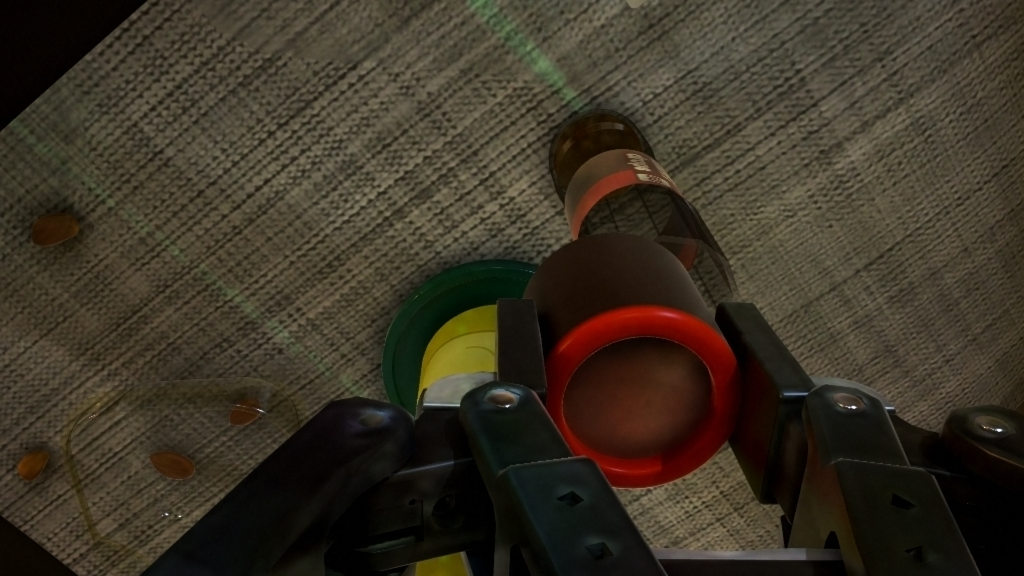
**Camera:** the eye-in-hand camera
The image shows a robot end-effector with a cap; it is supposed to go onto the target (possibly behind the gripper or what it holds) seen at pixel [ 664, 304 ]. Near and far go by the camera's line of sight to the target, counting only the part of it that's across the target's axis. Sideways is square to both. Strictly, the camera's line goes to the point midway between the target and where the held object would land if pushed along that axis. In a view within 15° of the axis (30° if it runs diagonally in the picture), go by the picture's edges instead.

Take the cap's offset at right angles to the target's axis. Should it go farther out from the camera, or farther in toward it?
Farther out from the camera, 4.7 mm.

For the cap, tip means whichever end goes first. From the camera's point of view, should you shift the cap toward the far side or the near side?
The far side

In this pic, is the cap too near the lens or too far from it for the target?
Too near

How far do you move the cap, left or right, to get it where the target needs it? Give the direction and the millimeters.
12.3 mm right
